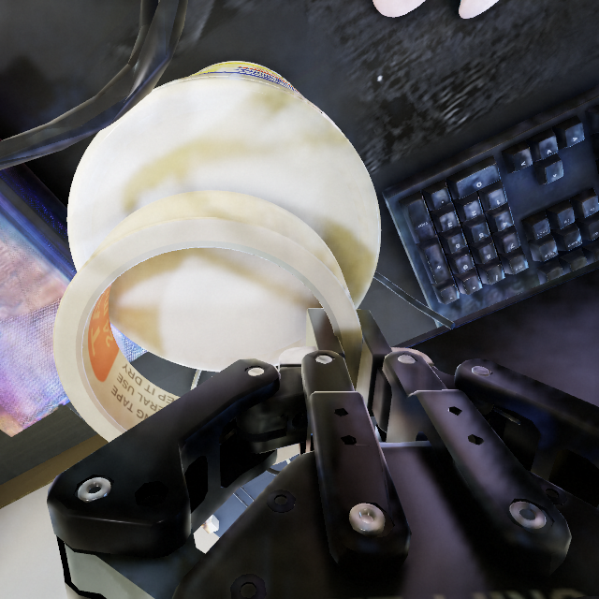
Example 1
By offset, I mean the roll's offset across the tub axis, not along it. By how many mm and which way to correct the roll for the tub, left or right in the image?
0.8 mm right
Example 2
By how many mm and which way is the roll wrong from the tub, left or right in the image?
0.8 mm left
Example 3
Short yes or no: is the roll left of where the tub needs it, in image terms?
Yes
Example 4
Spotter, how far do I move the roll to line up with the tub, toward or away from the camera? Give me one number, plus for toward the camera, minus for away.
+27.1 mm
